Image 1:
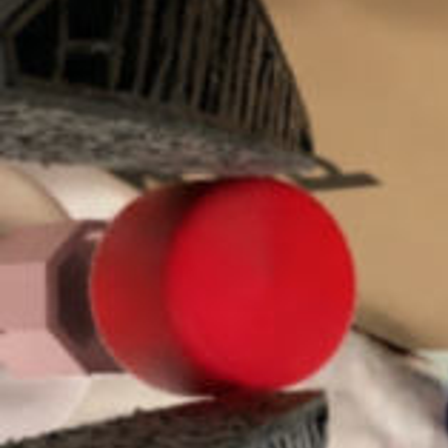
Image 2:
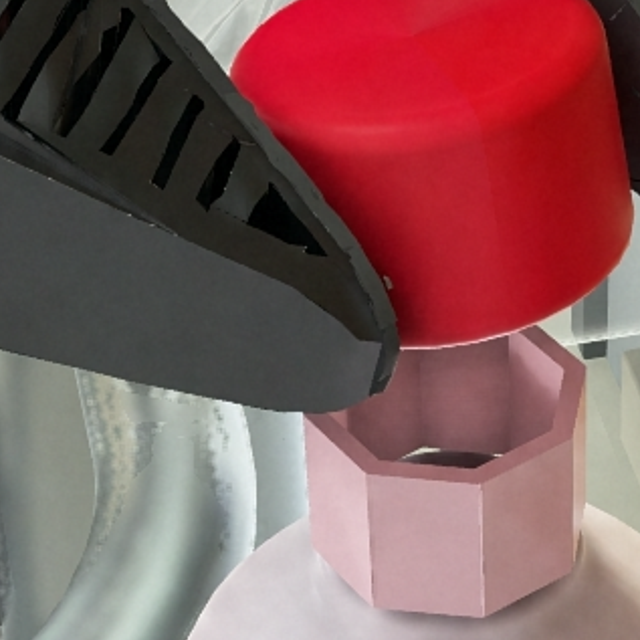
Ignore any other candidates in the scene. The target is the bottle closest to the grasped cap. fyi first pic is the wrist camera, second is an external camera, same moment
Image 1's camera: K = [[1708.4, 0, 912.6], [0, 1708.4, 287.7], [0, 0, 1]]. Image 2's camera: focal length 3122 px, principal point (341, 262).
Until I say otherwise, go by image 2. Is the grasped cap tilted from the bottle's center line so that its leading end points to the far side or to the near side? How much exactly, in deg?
8 degrees to the near side
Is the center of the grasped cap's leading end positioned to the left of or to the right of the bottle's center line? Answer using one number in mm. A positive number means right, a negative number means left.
0.3
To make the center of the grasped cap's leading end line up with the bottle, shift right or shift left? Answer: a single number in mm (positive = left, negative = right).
0.3
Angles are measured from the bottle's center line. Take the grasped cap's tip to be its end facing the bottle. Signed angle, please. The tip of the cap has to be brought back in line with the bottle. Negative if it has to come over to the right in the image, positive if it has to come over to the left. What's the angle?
6°
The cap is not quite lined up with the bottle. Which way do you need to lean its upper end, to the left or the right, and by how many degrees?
To the right, 6°
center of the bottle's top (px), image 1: (115, 296)
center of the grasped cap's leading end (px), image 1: (188, 290)
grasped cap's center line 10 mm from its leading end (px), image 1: (241, 285)
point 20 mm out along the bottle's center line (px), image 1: (244, 286)
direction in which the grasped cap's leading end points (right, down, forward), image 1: [-0.82, 0.05, 0.57]
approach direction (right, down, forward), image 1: [-0.90, 0.06, 0.43]
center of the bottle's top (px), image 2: (447, 389)
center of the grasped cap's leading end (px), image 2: (446, 255)
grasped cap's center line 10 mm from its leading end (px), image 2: (424, 116)
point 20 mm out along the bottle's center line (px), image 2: (438, 140)
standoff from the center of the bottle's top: 11.2 mm
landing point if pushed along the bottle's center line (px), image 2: (452, 390)
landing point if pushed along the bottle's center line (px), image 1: (117, 295)
